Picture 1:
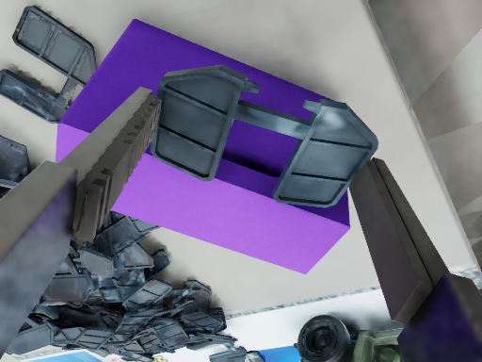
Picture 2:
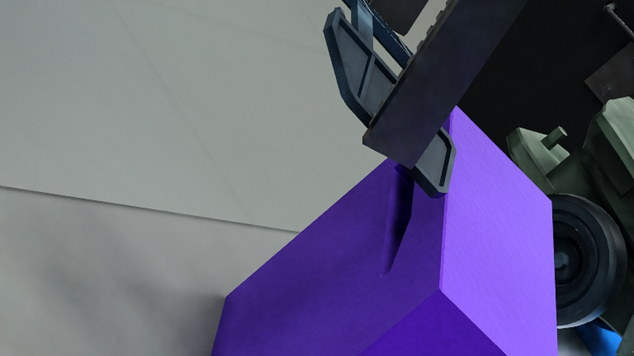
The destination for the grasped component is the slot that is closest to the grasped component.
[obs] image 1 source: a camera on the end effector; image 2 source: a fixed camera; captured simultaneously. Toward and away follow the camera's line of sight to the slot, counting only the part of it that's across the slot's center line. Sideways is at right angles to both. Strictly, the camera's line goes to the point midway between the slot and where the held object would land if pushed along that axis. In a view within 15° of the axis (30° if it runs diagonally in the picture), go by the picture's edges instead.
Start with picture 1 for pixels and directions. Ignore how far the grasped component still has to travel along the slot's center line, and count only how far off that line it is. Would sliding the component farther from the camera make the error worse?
No

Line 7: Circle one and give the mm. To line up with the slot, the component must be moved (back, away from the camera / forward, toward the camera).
Back, away from the camera, 21.1 mm

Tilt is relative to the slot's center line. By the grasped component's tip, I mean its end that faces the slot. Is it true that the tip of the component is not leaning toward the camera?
Yes

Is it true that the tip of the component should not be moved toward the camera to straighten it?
No

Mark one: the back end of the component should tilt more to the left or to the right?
right
